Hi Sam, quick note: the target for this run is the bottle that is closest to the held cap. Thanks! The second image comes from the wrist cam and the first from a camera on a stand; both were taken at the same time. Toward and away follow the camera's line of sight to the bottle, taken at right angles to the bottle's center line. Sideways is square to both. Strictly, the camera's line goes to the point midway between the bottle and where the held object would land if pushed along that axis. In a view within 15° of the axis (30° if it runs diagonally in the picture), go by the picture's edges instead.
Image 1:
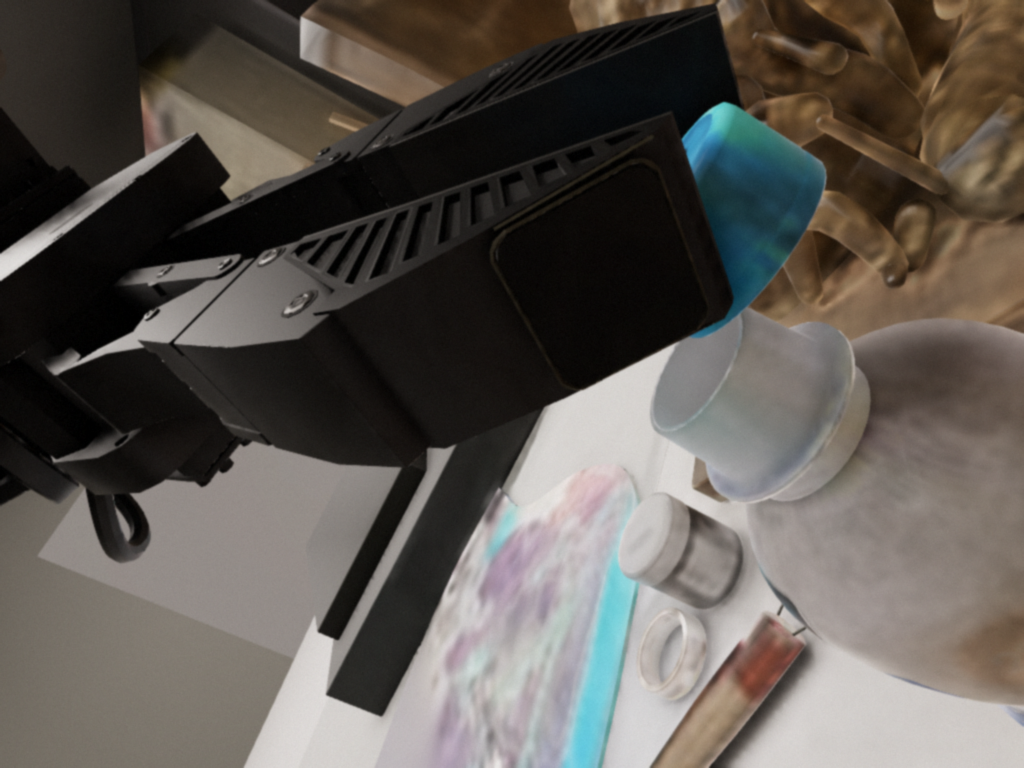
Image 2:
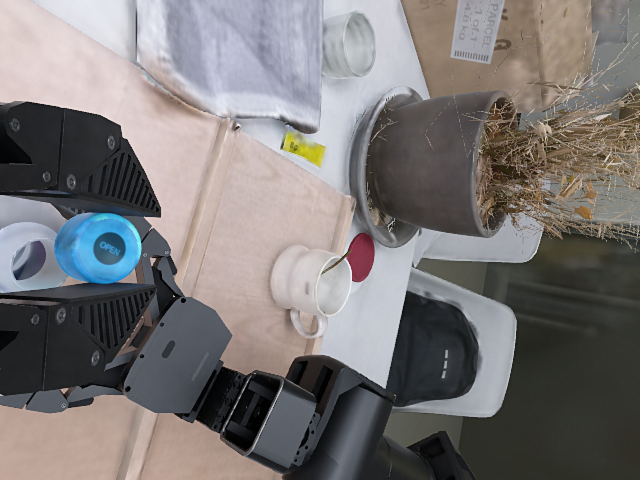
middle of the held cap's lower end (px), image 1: (750, 252)
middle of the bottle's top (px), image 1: (694, 367)
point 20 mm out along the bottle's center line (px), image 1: (591, 310)
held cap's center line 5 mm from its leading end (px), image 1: (723, 234)
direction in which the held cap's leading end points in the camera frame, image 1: [0.85, 0.52, 0.11]
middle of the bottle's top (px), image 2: (41, 265)
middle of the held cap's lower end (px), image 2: (91, 247)
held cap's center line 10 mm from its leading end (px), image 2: (101, 247)
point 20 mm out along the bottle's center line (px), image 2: (63, 273)
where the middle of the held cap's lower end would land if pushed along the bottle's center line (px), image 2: (86, 245)
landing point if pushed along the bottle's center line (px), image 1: (772, 266)

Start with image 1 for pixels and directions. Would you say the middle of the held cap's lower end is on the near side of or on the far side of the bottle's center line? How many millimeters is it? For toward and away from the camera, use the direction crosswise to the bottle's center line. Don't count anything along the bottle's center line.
3.5 mm to the near side

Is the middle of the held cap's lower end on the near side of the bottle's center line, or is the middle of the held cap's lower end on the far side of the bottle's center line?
near side

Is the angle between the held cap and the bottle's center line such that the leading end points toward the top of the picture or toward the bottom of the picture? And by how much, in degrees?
2 degrees down

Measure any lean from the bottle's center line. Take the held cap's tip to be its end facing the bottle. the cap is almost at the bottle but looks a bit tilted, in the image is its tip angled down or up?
its tip is angled down.

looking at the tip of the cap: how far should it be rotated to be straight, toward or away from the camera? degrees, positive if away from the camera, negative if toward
+6°

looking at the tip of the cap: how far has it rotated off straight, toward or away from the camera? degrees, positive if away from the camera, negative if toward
-6°

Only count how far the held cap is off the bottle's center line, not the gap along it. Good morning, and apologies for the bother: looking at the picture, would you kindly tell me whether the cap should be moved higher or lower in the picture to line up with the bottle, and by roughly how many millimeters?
Lower, by 19.5 mm

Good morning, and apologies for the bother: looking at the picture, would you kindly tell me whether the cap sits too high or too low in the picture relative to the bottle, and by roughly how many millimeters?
Too high, by 19.5 mm

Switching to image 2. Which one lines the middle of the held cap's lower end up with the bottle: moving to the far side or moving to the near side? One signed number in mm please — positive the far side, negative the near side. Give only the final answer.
-14.1

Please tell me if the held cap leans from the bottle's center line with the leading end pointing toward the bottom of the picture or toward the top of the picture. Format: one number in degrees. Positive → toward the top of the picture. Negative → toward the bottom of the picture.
-5

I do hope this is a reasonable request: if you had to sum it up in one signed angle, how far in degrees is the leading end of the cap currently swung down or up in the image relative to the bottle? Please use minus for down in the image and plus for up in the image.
-5°
